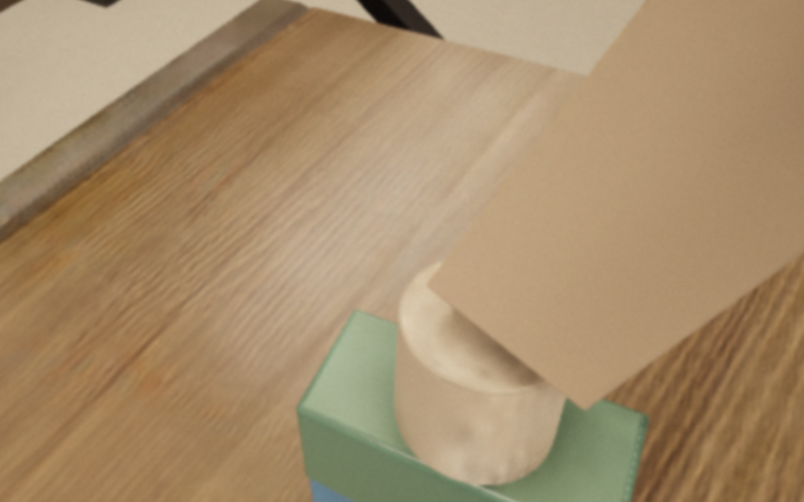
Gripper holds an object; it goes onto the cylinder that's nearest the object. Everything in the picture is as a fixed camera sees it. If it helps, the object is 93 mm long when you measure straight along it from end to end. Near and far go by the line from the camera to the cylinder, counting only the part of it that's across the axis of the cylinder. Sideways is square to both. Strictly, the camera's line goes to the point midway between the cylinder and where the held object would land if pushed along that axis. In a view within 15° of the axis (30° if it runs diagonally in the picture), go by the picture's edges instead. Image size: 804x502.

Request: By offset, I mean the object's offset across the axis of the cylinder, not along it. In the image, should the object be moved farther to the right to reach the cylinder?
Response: No

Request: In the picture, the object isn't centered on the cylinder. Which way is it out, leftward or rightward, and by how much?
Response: Rightward, 6 mm

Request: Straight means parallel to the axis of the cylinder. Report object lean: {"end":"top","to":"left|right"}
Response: {"end":"top","to":"right"}

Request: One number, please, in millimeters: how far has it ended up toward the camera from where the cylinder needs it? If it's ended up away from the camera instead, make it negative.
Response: +4 mm

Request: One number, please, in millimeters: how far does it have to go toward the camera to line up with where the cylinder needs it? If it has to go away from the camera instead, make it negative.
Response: -4 mm

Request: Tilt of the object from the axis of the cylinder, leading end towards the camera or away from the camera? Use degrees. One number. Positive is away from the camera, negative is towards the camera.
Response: +3

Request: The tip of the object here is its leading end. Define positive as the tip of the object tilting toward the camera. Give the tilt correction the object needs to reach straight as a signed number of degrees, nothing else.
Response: 3

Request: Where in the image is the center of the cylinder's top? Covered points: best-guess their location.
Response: (486, 315)

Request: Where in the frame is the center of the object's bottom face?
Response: (528, 309)

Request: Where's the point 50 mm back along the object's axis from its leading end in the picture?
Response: (779, 68)

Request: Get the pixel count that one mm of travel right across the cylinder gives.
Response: 6.4

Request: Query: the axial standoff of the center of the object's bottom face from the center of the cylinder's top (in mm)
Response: 8 mm

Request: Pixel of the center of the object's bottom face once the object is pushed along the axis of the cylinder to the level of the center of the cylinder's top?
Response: (521, 341)

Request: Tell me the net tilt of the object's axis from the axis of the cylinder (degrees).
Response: 21°
